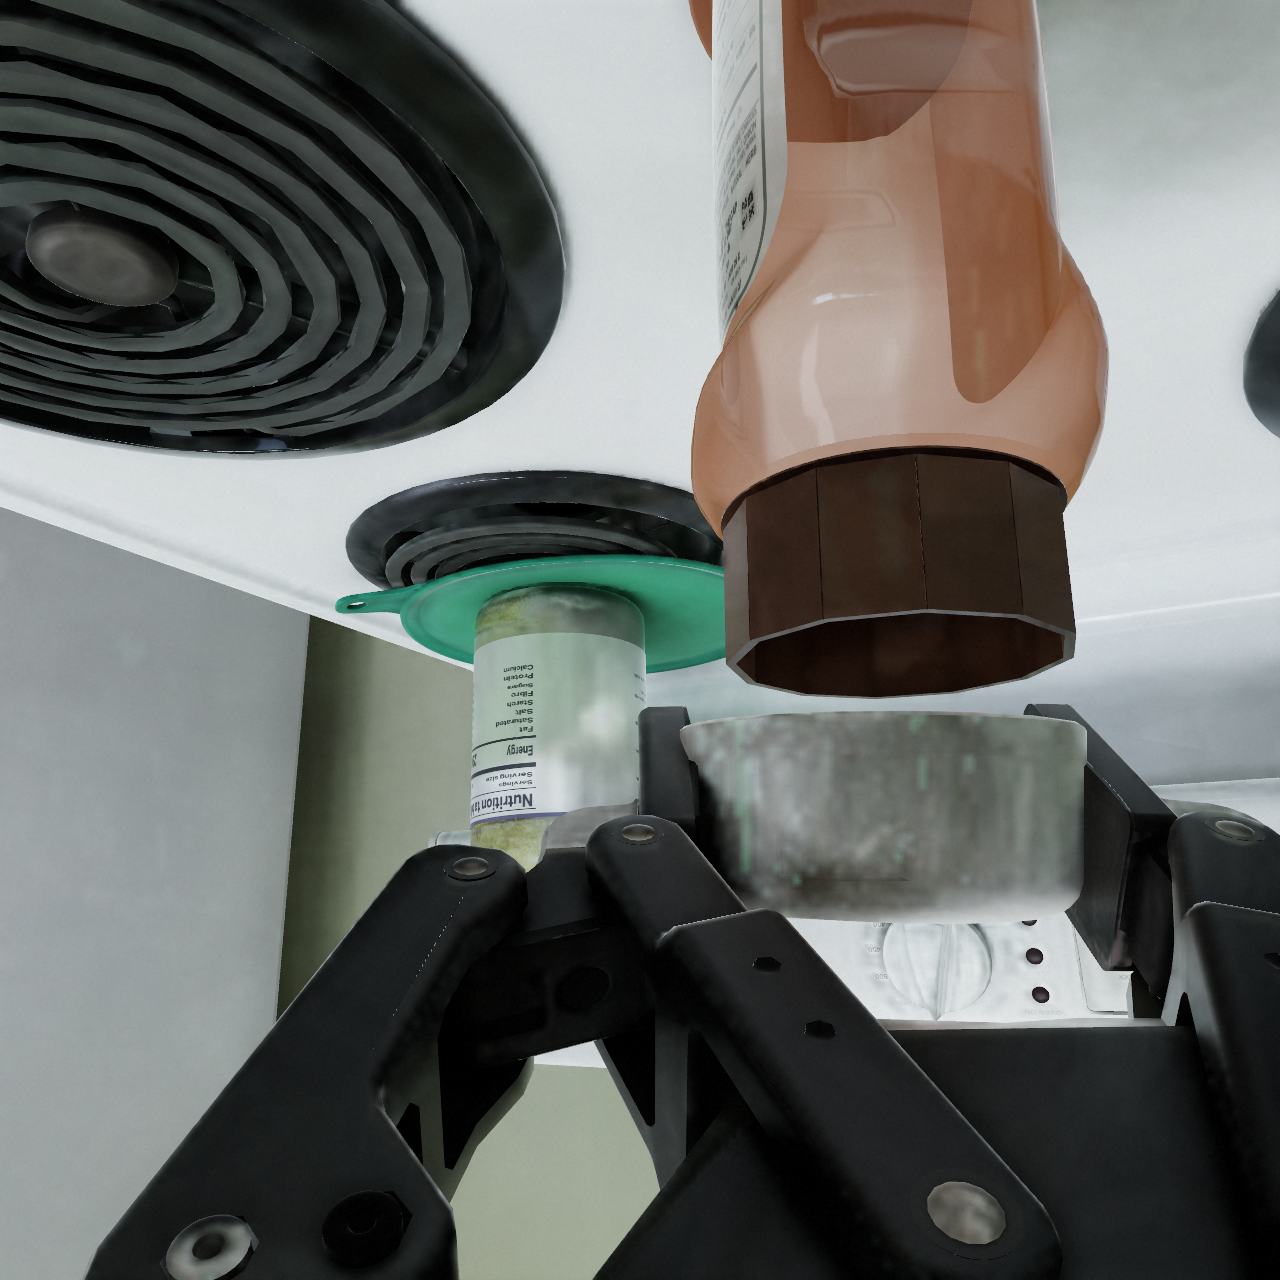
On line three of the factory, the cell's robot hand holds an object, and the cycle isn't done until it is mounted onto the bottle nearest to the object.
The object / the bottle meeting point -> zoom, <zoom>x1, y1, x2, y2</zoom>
<zoom>490, 440, 1210, 1160</zoom>
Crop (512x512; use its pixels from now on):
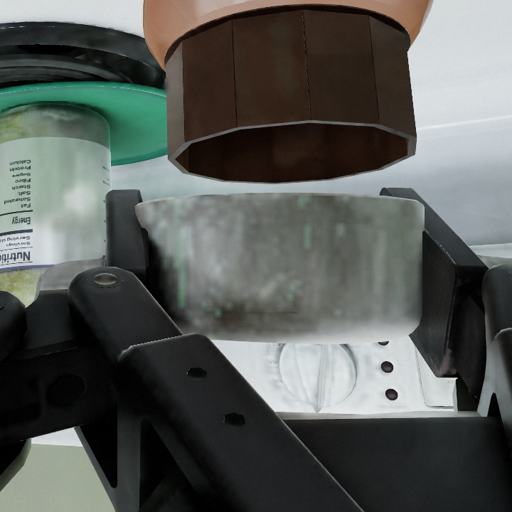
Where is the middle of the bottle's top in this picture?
(290, 157)
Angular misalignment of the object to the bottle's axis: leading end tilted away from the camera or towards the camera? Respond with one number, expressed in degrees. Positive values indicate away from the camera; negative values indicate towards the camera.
-6
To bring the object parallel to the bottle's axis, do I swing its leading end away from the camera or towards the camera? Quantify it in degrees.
6 degrees away
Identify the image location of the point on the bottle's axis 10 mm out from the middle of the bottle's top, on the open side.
(293, 207)
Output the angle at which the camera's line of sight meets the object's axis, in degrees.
85
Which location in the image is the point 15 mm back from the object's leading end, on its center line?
(275, 284)
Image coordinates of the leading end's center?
(273, 206)
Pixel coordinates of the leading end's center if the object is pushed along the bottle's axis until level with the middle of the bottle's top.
(271, 158)
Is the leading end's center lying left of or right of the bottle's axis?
Left
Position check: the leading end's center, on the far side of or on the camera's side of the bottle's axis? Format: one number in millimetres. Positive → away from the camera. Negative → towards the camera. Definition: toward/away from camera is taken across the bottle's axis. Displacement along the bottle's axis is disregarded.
0.1
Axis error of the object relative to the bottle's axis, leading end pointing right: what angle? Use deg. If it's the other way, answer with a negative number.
2
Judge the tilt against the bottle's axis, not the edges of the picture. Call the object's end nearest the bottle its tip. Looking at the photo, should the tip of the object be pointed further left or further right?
It should be pointed further left.
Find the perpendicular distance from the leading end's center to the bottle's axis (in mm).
3.6
